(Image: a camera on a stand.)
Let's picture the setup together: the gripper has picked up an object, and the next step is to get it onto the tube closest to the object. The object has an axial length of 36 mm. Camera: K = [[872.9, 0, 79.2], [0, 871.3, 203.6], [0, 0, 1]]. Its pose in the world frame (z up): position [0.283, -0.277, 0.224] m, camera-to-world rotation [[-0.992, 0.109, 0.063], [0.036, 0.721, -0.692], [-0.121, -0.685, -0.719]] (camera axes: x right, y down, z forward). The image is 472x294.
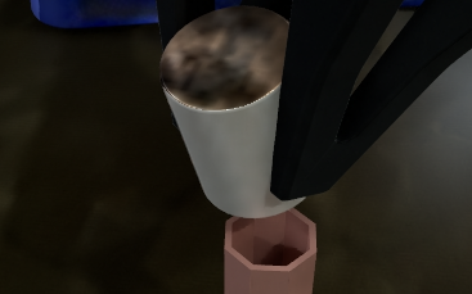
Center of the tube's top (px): (270, 236)
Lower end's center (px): (260, 168)
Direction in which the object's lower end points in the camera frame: [0.33, 0.55, 0.77]
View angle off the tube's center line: 41°
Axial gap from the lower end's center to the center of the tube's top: 12.8 mm
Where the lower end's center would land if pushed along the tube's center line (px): (258, 209)

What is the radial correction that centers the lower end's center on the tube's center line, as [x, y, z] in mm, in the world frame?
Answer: [-1.1, 8.2, 0.0]

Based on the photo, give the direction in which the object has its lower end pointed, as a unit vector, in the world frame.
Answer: [-0.22, -0.12, -0.97]

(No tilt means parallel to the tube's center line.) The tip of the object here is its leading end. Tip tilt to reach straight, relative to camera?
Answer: 10° toward the camera.

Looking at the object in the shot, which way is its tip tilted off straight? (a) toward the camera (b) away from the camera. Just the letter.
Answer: b

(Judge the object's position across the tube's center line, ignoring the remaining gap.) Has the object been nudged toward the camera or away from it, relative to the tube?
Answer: Away from it

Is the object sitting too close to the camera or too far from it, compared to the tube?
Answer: Too far

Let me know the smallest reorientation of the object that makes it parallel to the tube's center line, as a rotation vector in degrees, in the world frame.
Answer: [7, -13, 0]

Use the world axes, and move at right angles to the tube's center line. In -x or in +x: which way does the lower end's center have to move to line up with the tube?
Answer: -x

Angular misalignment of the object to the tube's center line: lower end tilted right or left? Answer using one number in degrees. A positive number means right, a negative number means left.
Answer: 11

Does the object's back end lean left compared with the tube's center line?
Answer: Yes

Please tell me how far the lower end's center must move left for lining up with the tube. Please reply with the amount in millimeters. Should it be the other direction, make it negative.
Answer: -2.8
